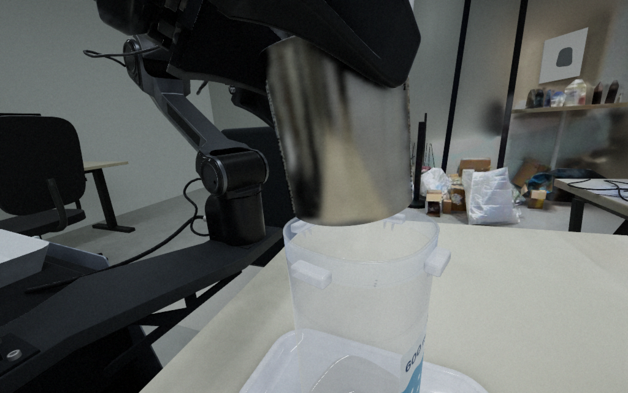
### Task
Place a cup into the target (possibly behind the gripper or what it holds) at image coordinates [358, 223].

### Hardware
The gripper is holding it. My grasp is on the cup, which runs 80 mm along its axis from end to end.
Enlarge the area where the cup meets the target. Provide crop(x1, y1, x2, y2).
crop(210, 0, 500, 290)
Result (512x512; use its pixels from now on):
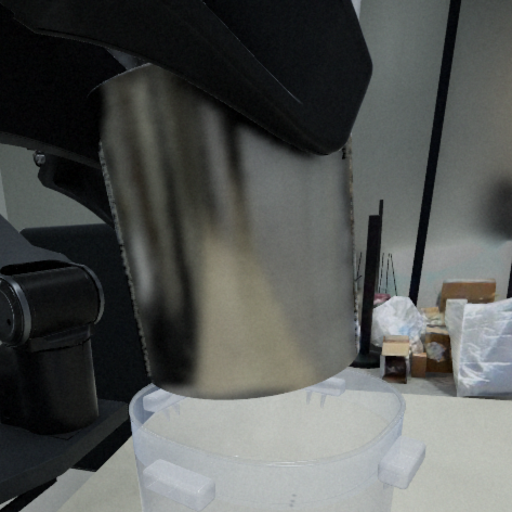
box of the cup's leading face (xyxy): [145, 316, 359, 400]
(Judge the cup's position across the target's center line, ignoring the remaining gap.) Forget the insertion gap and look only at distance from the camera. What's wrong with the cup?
Too far from the camera.
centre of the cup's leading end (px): (247, 349)
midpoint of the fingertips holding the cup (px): (236, 133)
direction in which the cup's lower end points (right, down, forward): [0.17, 0.93, 0.34]
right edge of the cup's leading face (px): (357, 338)
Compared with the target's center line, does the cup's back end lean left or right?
left
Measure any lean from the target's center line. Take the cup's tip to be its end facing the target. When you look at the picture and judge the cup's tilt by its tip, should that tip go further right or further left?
The tip should go further left.
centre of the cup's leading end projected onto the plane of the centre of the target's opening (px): (248, 381)
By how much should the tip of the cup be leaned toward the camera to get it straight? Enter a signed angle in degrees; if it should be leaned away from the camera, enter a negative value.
5.6°
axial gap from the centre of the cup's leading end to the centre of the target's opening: 10.9 mm
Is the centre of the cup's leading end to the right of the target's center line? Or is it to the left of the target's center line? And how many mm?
4.5 mm left
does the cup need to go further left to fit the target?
no
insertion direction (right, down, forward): [0.05, 0.96, 0.27]
